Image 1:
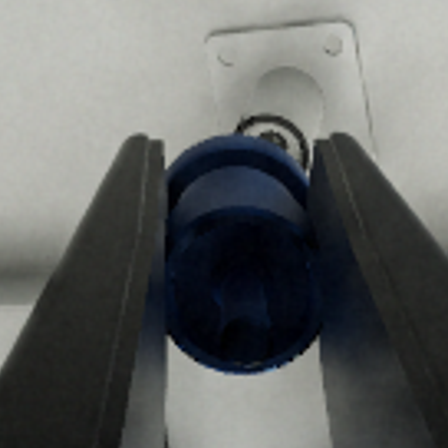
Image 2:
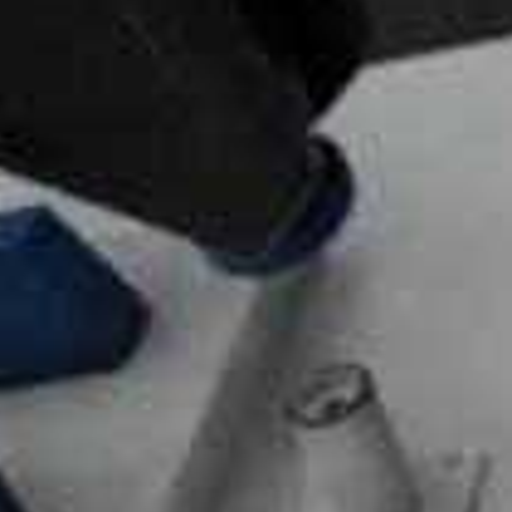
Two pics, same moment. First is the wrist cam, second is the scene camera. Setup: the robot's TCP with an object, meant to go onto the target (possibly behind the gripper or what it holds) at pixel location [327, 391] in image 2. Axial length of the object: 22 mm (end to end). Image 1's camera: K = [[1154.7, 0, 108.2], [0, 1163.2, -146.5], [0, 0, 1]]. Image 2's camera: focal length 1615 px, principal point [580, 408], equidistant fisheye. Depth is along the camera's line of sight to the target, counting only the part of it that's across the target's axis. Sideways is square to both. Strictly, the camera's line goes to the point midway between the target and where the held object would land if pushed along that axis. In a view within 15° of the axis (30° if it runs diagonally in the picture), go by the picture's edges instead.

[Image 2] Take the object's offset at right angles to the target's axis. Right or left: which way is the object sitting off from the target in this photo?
right
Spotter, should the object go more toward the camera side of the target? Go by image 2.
No
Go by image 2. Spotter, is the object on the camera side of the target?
Yes
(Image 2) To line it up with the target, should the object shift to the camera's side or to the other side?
the other side
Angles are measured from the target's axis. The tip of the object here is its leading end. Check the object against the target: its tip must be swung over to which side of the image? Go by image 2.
Left
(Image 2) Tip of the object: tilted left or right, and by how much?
Right by 5°
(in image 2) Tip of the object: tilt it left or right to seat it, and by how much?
Left by 5°
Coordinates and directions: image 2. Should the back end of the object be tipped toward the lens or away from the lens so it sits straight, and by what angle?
Away from the lens, 11°
